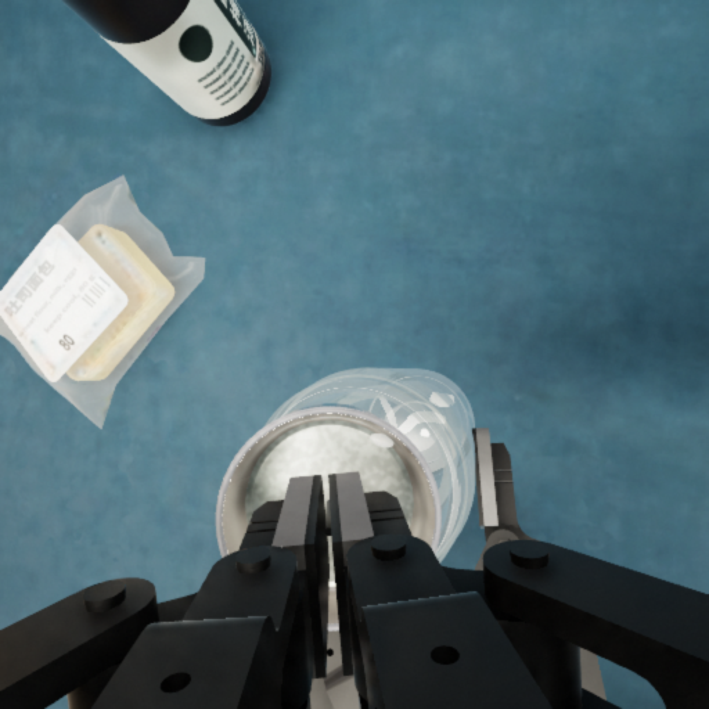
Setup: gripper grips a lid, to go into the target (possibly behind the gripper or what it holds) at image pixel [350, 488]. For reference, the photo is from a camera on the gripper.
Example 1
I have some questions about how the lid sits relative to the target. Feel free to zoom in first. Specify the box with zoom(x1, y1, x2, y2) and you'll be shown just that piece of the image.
zoom(150, 230, 550, 630)
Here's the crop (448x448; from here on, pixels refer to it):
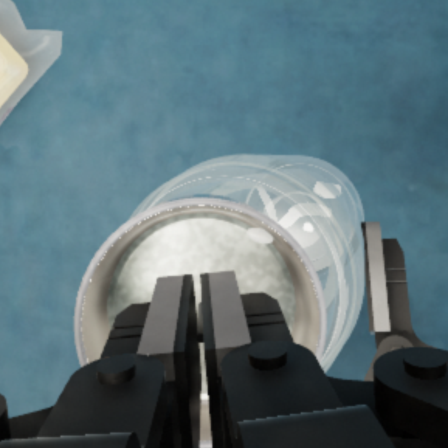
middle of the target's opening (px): (225, 289)
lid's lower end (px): (202, 294)
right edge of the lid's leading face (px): (302, 292)
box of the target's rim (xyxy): [122, 181, 335, 400]
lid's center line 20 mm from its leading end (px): (201, 321)
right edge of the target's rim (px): (336, 295)
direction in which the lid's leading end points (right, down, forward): [-0.03, -0.02, 1.00]
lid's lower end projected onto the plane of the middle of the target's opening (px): (210, 286)
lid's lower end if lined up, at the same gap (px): (217, 297)
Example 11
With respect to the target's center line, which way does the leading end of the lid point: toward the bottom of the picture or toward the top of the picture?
up
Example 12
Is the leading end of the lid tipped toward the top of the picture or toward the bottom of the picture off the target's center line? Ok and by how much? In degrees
2 deg up
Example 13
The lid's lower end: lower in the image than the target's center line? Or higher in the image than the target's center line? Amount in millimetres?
0.6 mm higher
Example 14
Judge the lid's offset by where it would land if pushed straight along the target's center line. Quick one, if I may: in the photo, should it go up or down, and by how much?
Down, 0.6 mm
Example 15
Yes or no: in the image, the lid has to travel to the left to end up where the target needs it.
No
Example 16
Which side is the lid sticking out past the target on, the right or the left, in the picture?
left
